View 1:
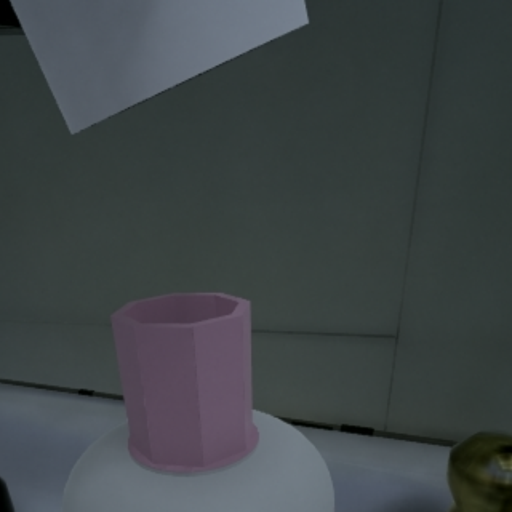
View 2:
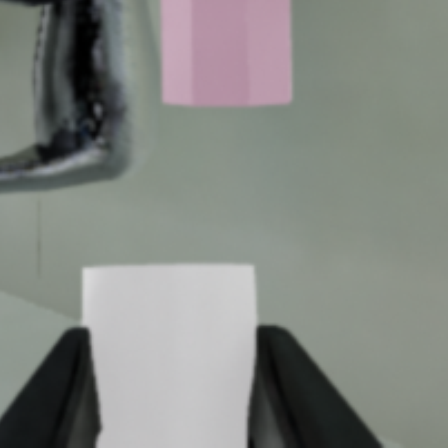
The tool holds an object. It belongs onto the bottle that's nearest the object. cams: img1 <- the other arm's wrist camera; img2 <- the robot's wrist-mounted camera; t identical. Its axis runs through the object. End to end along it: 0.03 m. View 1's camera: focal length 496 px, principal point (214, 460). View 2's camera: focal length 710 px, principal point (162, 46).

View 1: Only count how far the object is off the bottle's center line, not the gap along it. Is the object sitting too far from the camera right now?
No

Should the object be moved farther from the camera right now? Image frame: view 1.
Yes

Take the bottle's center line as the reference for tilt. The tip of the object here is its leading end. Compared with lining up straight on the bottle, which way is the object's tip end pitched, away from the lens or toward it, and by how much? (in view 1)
Away from the lens, 6°

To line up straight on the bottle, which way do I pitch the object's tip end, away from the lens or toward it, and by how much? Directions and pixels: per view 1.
Toward the lens, 6°

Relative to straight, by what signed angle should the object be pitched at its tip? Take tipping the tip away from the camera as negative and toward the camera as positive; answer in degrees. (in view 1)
+6°

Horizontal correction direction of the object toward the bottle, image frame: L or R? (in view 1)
L

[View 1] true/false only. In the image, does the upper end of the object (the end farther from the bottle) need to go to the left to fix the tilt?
false
